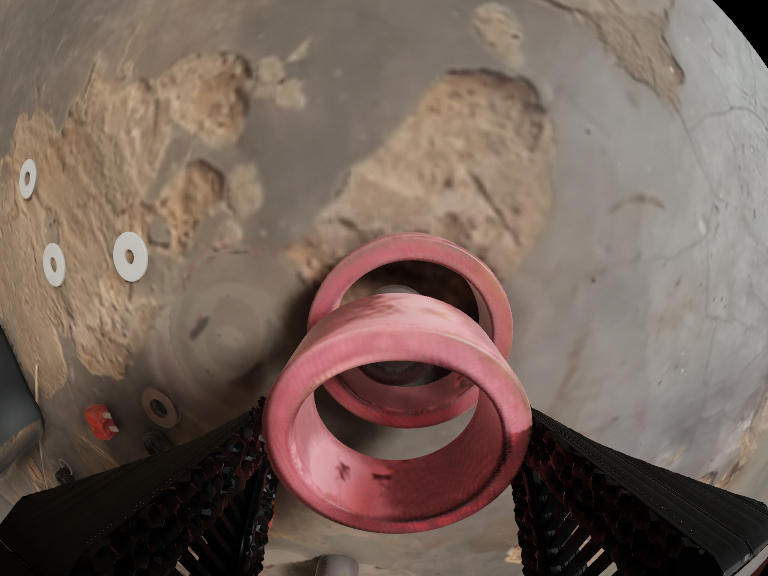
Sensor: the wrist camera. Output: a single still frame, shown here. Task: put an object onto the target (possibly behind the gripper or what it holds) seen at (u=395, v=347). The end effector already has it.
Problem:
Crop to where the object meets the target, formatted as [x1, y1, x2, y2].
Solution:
[270, 220, 600, 550]
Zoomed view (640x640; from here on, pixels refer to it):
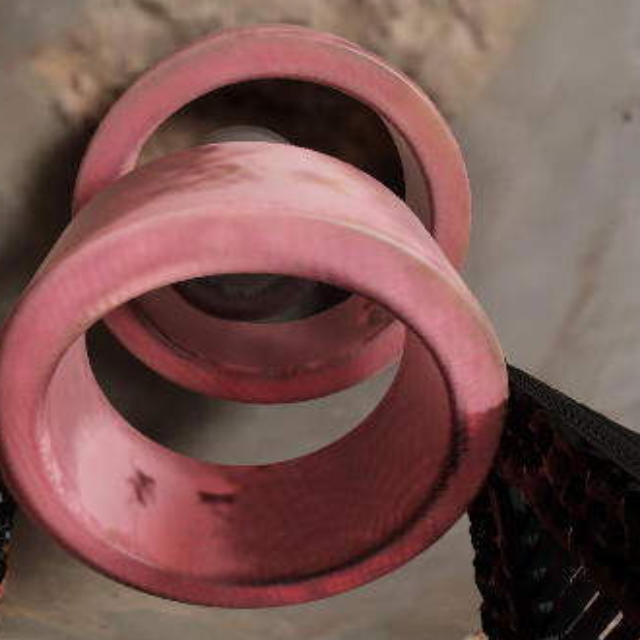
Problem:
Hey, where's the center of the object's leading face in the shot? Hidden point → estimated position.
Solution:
(245, 344)
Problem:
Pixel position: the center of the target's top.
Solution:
(242, 248)
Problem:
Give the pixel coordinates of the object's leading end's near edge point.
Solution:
(241, 139)
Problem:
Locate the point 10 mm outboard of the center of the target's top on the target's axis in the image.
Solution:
(243, 274)
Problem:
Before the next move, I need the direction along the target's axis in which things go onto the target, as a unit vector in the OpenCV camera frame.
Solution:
[0.02, -0.22, 0.97]
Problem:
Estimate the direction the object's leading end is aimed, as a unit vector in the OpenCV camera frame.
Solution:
[0.03, -0.23, 0.97]
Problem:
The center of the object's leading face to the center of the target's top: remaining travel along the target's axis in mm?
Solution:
2.6 mm
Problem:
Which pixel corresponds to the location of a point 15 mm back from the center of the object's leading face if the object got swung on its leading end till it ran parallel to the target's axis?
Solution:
(245, 396)
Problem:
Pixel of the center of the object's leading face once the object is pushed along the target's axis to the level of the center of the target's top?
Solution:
(245, 336)
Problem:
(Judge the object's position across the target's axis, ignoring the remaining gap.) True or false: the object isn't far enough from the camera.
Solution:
False
